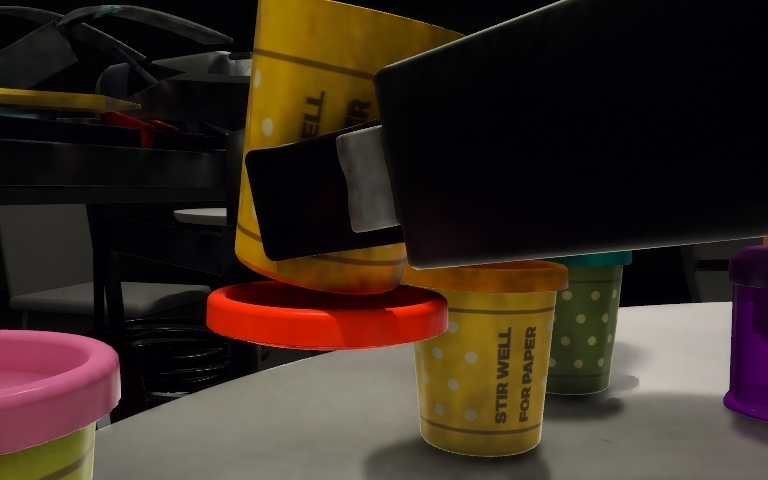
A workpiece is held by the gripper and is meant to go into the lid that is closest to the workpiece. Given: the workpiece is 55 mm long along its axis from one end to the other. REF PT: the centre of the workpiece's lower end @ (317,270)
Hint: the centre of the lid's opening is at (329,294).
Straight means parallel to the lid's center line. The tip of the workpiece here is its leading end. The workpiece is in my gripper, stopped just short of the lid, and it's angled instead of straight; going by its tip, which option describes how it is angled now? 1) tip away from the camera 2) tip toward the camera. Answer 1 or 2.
1

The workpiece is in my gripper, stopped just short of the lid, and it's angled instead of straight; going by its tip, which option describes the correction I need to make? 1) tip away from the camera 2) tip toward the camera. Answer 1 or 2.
2

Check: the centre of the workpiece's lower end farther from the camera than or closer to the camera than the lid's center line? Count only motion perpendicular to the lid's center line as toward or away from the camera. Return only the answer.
Farther

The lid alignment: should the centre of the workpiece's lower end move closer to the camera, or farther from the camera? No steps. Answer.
Closer
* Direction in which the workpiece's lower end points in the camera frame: [-0.21, 0.96, 0.19]
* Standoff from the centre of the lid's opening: 5 mm
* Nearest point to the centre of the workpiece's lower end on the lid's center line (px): (329,273)
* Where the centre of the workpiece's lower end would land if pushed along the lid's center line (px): (317,290)
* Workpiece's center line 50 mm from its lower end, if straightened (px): (318,41)
